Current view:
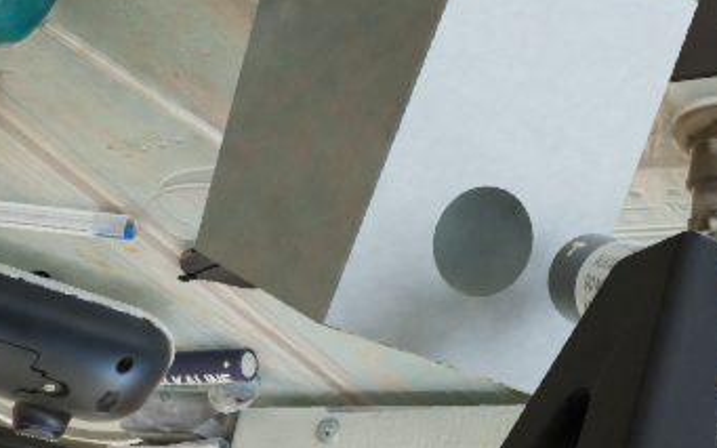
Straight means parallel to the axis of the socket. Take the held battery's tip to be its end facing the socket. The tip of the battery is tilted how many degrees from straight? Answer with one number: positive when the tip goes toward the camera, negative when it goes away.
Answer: -13°

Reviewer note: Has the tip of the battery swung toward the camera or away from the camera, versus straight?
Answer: The tip has swung 13° away from the camera.

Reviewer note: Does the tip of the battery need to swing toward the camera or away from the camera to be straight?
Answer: The tip needs to swing 13° toward the camera.

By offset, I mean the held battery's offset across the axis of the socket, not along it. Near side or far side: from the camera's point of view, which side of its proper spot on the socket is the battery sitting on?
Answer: Far side

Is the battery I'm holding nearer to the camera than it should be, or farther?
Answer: It's farther than it should be.

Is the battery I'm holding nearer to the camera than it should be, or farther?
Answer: It's farther than it should be.
